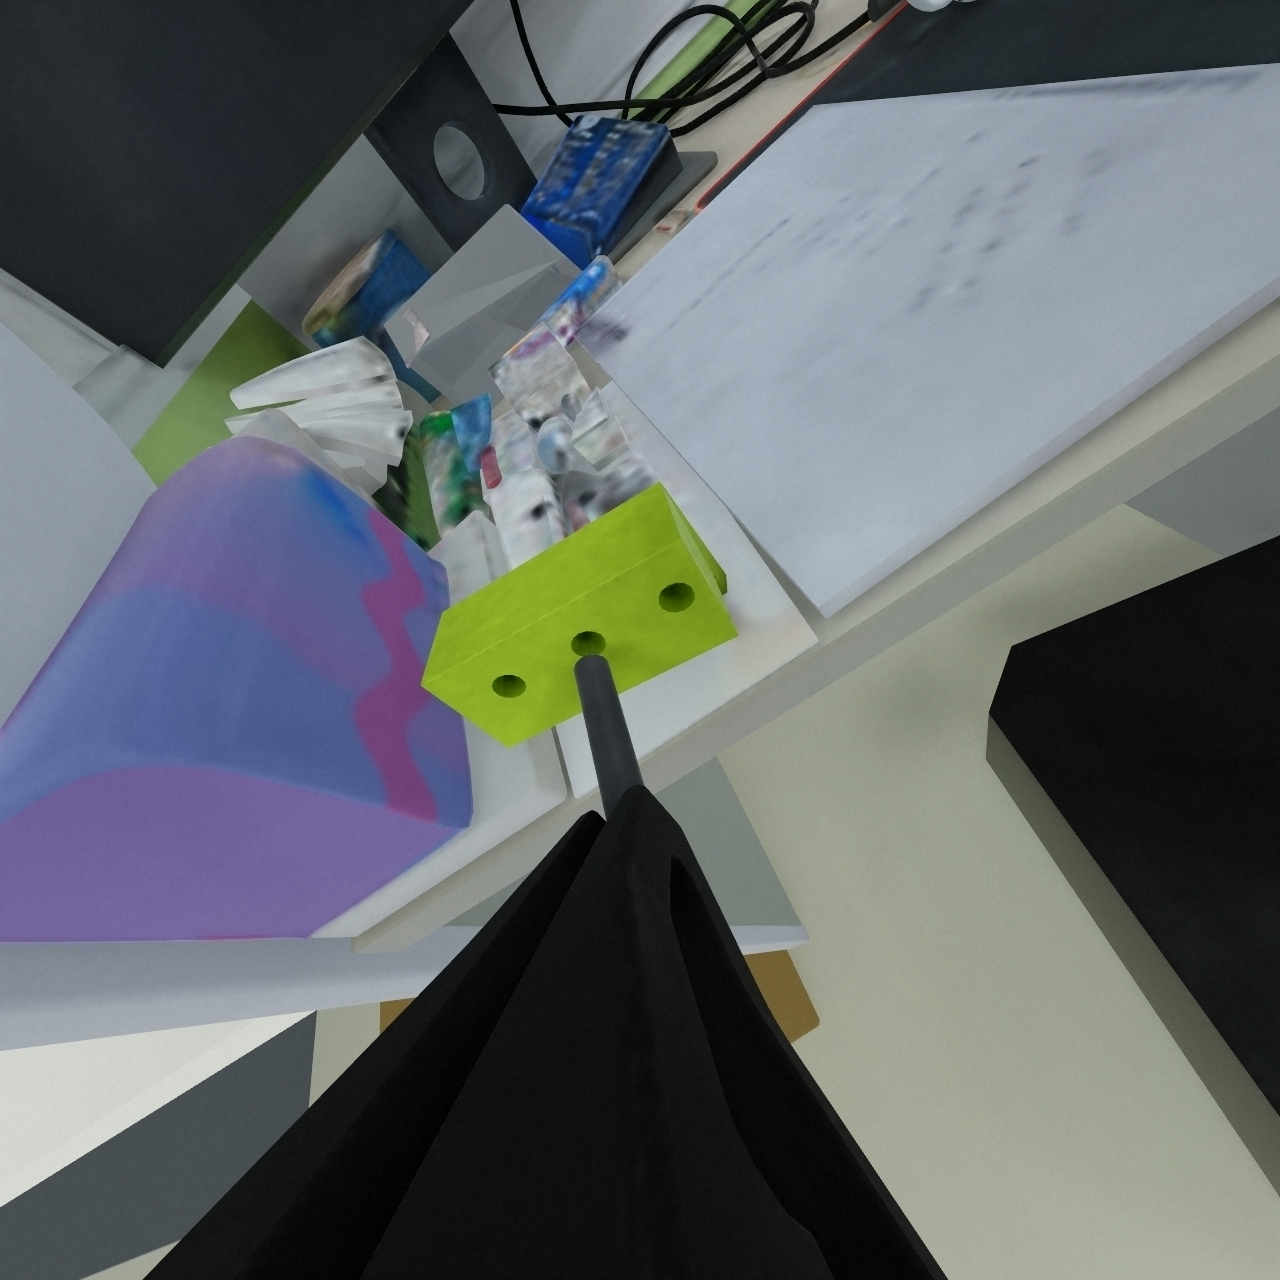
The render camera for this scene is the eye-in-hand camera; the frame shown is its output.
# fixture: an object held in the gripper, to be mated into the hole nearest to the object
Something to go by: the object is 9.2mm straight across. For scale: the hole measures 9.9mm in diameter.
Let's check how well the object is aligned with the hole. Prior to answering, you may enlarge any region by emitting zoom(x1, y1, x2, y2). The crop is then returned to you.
zoom(440, 570, 690, 820)
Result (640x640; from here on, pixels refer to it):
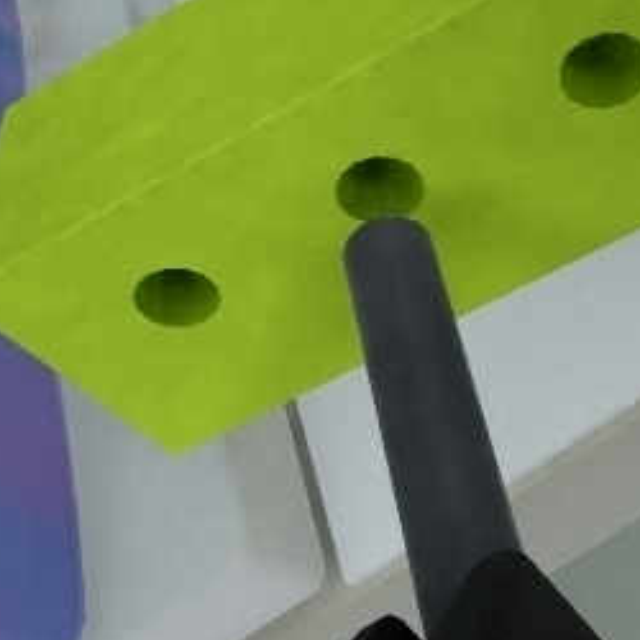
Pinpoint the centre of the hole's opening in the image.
[380, 190]
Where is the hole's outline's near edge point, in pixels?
[378, 156]
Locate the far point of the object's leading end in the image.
[387, 275]
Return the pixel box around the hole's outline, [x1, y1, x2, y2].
[335, 157, 424, 223]
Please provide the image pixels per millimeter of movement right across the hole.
9.1
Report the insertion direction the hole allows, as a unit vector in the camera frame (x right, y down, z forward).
[-0.12, -0.66, 0.75]
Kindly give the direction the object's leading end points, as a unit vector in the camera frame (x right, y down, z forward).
[-0.25, -0.67, 0.70]
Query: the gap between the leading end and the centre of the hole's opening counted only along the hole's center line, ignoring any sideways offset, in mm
13.2
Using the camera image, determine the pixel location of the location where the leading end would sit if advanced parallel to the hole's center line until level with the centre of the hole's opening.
[380, 159]
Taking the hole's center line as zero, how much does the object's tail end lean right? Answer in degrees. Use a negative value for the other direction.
8
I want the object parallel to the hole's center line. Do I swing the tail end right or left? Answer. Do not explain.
Left
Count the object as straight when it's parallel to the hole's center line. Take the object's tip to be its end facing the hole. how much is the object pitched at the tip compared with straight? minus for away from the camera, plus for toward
+2°
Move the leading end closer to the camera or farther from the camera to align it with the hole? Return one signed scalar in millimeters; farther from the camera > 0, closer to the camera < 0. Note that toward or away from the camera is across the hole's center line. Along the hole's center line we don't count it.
4.5
